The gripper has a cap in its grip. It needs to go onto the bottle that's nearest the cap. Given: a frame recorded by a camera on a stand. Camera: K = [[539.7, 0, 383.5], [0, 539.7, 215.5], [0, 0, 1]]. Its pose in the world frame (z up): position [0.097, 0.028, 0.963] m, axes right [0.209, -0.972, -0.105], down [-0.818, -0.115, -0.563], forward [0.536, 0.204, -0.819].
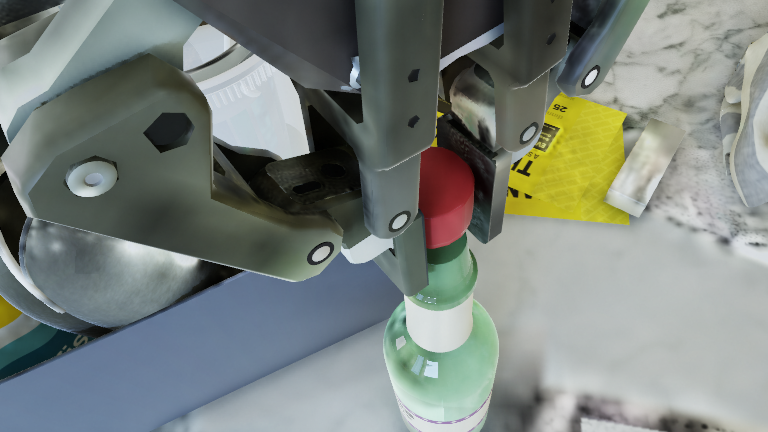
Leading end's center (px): (430, 212)
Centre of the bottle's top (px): (436, 238)
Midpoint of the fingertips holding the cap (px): (433, 242)
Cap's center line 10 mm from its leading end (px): (428, 191)
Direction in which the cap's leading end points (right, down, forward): [0.12, 0.57, 0.82]
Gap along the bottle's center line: 11 mm
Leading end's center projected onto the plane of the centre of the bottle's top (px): (431, 235)
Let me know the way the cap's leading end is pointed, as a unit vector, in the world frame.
[0.00, -0.01, -1.00]
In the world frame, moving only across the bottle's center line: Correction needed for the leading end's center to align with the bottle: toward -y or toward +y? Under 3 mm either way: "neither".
neither
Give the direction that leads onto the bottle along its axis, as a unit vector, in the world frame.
[0.00, 0.00, -1.00]
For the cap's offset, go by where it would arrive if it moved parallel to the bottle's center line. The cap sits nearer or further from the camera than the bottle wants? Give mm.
Further, 1 mm.
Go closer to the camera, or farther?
Closer.
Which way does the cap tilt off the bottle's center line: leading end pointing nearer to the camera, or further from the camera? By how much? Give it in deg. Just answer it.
0 degrees
